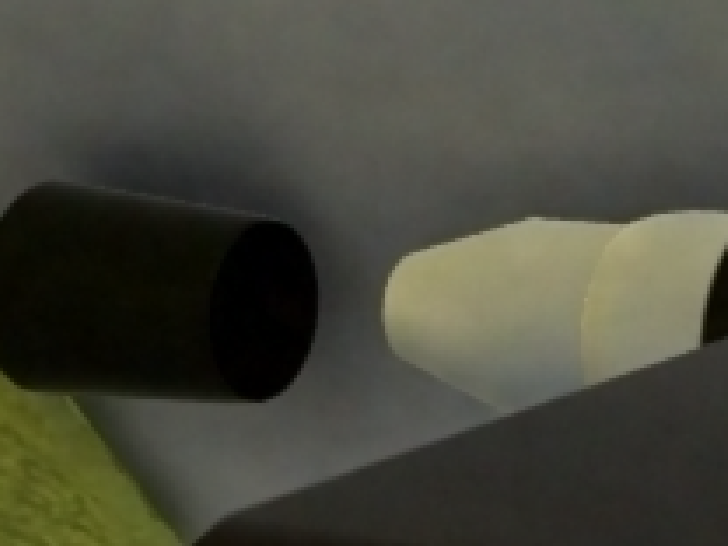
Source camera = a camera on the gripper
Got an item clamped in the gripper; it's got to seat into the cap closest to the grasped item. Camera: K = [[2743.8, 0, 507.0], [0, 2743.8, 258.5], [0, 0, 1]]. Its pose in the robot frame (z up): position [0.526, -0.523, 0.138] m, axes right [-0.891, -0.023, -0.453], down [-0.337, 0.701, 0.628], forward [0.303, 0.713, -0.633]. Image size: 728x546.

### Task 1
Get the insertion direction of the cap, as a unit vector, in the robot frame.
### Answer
[0.94, 0.34, 0.00]
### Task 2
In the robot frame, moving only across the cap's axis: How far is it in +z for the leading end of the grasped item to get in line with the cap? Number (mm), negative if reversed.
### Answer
-6
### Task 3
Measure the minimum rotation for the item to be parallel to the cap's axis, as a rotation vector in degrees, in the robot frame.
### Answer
[0, 0, -1]
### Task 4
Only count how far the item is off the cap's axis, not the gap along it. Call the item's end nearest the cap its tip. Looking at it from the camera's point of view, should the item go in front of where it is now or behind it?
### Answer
behind
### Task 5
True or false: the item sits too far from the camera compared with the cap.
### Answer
False
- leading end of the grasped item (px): [414, 306]
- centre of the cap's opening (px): [263, 310]
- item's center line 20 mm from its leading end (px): [650, 329]
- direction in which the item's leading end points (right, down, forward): [-0.85, -0.07, 0.53]
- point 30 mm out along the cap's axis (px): [583, 347]
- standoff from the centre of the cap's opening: 21 mm
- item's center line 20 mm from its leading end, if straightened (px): [650, 332]
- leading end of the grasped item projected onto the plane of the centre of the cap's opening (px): [195, 282]
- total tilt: 1°
